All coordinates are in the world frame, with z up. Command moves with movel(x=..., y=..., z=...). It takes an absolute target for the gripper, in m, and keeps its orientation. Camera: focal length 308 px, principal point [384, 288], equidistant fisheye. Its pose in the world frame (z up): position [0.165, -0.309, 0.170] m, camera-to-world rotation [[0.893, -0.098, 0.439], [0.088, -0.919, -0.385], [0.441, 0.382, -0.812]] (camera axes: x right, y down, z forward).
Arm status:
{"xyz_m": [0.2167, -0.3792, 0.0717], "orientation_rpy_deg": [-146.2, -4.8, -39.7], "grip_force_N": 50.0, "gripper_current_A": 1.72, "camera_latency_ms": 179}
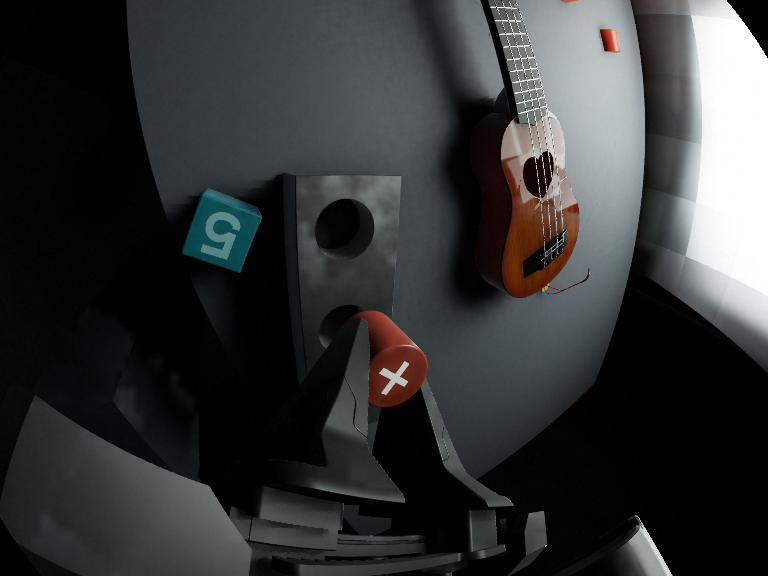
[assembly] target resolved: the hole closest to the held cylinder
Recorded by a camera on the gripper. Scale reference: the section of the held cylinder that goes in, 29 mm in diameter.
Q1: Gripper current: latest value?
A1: 1.72 A
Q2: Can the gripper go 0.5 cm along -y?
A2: movel(x=0.2167, y=-0.3842, z=0.0717)
